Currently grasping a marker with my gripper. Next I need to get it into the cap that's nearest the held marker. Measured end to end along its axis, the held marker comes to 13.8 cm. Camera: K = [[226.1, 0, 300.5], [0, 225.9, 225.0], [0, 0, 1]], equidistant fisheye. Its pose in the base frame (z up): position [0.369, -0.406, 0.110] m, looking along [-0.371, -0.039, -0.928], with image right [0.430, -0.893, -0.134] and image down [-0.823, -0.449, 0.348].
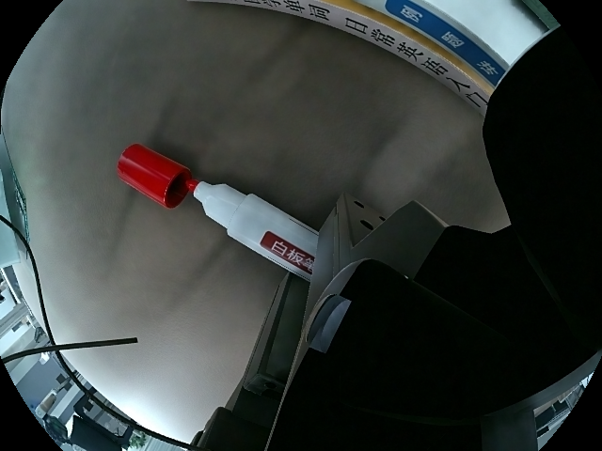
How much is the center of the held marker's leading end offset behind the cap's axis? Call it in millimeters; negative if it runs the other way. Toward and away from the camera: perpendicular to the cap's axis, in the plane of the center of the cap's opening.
0.1

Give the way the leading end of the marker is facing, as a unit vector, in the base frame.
[0.06, 1.00, -0.01]

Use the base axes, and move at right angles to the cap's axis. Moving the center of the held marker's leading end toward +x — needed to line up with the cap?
no

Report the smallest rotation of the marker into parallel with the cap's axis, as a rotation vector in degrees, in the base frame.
[1, 0, 4]

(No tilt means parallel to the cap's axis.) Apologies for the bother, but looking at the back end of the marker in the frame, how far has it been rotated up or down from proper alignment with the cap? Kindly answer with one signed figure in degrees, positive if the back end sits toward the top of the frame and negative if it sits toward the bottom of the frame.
-4°

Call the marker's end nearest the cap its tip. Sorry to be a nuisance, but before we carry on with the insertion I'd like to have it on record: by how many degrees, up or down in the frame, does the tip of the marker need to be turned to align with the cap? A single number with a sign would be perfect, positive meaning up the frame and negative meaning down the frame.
-4°

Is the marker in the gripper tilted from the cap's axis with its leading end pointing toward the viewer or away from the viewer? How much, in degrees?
1° toward

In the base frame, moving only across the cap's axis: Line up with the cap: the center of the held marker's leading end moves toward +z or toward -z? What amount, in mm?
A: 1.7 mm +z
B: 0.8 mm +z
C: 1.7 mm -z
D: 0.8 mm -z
A

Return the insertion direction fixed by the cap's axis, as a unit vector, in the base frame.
[0.00, 1.00, 0.00]
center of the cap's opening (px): (178, 188)
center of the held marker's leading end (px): (187, 181)
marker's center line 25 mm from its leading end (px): (241, 215)
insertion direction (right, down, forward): [-0.89, -0.45, -0.04]
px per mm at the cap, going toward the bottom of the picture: 2.7
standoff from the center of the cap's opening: 1.7 mm
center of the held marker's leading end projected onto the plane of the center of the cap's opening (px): (183, 179)
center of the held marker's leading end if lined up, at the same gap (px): (182, 190)
